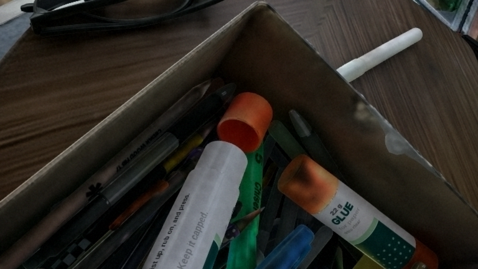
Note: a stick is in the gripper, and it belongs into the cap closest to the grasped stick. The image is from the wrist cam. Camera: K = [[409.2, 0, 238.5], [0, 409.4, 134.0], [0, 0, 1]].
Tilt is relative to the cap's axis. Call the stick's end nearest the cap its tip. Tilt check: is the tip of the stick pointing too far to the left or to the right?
left
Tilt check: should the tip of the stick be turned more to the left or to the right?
right
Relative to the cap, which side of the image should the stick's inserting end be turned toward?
Right
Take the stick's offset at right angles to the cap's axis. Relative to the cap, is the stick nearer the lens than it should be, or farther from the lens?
Nearer
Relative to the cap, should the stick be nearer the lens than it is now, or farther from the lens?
Farther
